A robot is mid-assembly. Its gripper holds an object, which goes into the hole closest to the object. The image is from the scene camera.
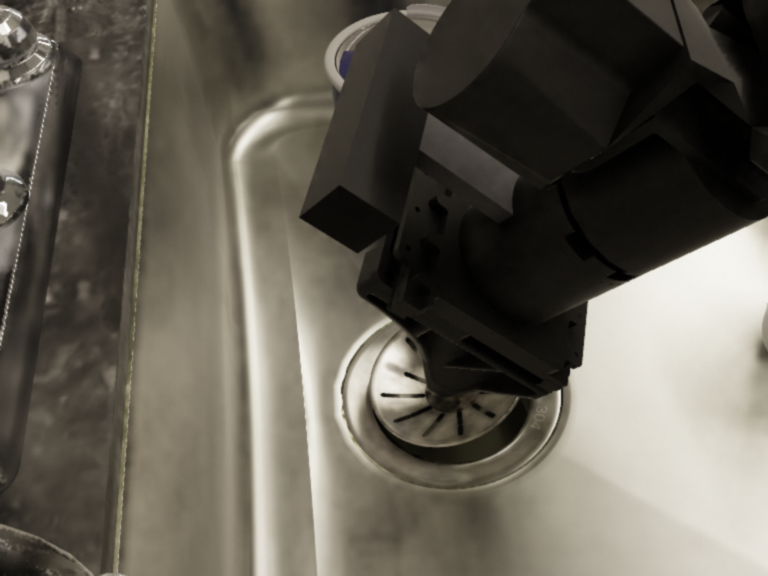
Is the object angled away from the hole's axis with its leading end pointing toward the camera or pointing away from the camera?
Away
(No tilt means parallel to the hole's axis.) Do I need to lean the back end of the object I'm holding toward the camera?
No.
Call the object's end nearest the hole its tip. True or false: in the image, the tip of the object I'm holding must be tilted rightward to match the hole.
False
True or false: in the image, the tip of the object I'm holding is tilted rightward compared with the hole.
True
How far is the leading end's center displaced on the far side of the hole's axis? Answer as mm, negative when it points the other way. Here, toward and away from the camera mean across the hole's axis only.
-4.4
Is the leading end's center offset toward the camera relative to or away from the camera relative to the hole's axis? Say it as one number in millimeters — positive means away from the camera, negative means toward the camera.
-4.4
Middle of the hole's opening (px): (450, 389)
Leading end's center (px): (453, 390)
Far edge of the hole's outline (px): (446, 303)
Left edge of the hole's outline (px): (337, 394)
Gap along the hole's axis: 5.4 mm
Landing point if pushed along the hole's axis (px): (454, 396)
